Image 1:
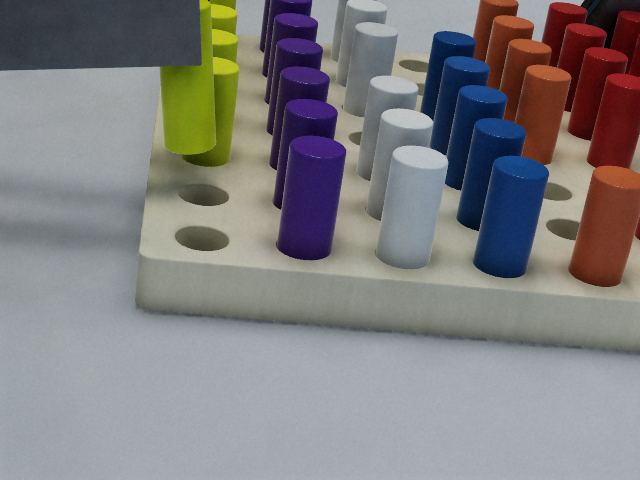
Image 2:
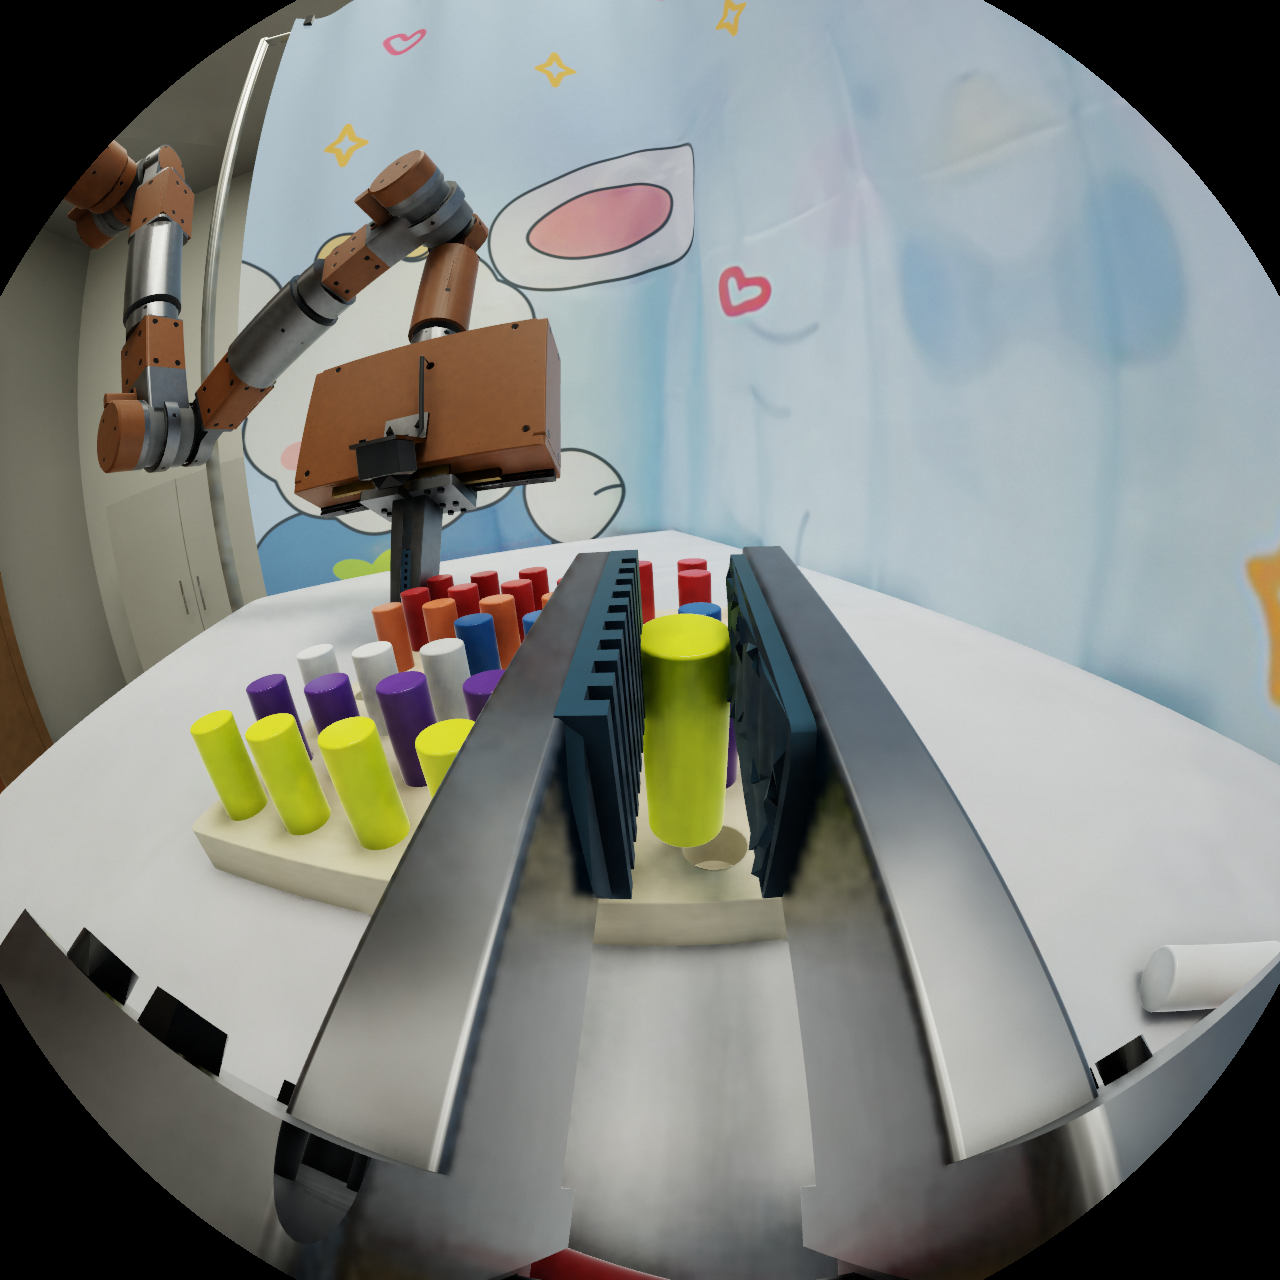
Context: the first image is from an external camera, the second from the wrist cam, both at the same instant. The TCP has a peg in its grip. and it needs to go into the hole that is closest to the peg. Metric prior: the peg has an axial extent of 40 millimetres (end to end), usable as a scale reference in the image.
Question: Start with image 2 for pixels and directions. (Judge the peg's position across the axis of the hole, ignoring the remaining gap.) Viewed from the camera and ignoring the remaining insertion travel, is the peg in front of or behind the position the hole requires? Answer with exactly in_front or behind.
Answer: in_front

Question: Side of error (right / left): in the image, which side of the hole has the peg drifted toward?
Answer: Left

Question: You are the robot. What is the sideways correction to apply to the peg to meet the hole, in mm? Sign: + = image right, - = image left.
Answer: +6 mm

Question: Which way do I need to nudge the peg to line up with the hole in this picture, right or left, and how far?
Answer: Right, 6 mm

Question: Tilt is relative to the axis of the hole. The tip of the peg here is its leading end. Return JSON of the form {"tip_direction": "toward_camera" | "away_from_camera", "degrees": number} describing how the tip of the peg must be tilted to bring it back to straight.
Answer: {"tip_direction": "toward_camera", "degrees": 7}

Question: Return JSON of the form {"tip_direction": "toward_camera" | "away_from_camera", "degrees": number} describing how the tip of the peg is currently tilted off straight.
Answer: {"tip_direction": "away_from_camera", "degrees": 7}
